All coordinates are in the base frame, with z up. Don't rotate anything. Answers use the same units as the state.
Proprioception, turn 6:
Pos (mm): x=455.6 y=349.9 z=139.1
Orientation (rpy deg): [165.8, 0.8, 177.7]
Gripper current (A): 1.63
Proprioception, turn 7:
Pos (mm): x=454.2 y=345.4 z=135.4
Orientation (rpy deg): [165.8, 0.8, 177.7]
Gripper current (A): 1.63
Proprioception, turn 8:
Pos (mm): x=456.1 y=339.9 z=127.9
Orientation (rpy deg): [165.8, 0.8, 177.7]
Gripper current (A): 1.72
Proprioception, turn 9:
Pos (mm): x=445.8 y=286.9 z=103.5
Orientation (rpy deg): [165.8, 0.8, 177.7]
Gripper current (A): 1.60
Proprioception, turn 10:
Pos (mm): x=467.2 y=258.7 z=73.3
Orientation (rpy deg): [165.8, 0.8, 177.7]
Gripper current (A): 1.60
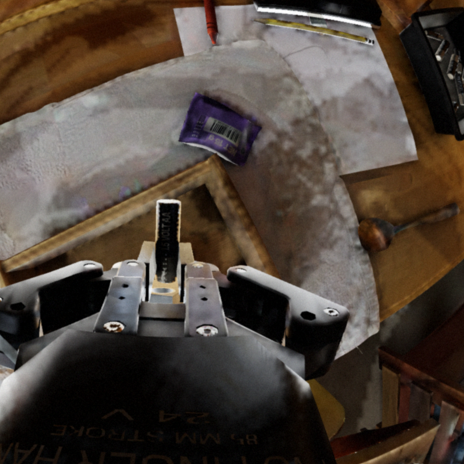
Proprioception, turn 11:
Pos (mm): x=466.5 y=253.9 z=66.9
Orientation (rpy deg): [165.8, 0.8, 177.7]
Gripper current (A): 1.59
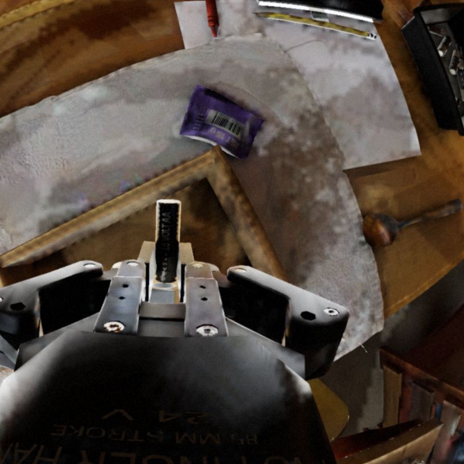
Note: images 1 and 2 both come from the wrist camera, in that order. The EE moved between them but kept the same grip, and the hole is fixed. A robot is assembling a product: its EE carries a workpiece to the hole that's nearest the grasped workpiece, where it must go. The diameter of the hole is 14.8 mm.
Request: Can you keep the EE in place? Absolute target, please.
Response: x=466.5 y=253.9 z=66.9
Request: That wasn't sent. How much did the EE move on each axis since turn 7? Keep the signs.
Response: x=12.3 y=-91.5 z=-68.5
